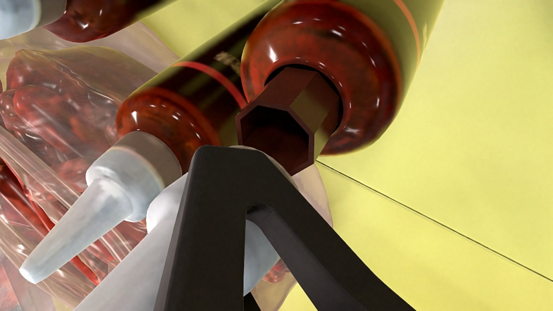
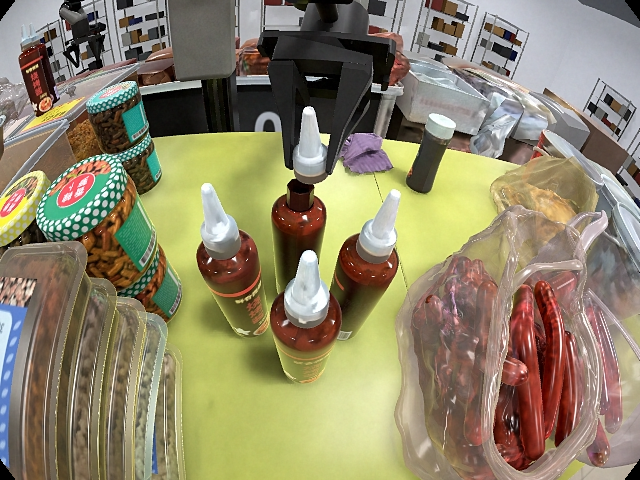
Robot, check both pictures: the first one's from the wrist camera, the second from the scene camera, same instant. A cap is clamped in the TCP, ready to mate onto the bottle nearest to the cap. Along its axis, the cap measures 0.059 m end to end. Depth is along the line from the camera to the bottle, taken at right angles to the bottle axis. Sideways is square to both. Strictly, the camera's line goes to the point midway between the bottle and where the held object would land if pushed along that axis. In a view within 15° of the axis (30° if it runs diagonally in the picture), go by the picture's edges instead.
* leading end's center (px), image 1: (253,198)
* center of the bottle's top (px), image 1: (273,139)
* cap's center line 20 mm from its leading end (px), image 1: (198,247)
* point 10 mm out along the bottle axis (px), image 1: (255,163)
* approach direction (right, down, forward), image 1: [0.42, -0.57, 0.71]
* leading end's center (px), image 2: (311,171)
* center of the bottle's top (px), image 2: (300,185)
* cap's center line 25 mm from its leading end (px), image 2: (310,147)
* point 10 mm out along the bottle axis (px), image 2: (301,176)
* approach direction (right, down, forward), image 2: [-0.10, 0.62, 0.78]
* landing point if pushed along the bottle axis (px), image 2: (310,184)
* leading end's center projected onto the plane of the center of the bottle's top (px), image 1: (276,166)

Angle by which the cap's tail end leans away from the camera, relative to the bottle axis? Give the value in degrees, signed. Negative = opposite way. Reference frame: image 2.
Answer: -9

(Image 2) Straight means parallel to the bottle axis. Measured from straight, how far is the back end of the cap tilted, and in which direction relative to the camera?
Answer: 9°, toward the camera

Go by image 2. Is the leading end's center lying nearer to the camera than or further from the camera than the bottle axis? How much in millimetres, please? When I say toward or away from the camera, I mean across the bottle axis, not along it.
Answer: 3 mm further

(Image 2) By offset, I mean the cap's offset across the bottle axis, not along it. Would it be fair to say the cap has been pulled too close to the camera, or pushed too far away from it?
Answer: pushed

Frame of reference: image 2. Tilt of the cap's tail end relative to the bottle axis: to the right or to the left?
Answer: left

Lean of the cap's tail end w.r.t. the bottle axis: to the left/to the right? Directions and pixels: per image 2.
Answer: left

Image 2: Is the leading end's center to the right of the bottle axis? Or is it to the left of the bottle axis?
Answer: right

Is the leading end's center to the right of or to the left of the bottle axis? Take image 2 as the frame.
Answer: right
